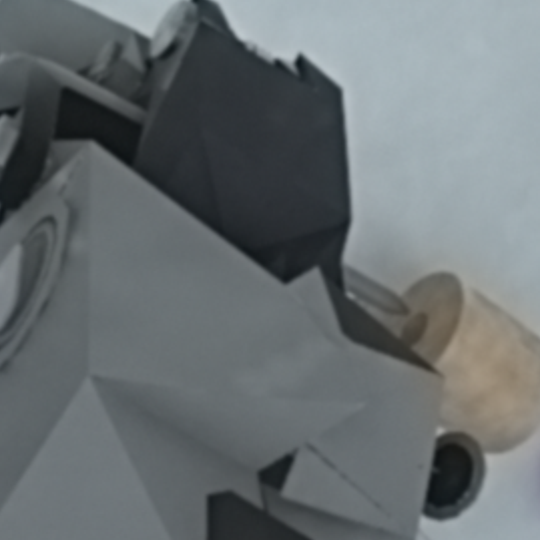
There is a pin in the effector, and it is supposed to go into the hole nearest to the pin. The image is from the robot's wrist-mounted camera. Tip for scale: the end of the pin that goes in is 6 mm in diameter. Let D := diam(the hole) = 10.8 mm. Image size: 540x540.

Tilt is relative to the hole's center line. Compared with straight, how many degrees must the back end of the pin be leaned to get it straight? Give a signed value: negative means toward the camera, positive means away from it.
+7°
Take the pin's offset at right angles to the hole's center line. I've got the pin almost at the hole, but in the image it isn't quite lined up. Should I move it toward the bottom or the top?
bottom
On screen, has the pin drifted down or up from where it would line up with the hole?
Up
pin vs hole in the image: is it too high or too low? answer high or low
high
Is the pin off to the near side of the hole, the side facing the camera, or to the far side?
far
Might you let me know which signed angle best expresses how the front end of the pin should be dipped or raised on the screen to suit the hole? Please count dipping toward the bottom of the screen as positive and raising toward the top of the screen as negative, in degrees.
+3°
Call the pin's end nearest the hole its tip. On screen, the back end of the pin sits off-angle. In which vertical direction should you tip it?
Up
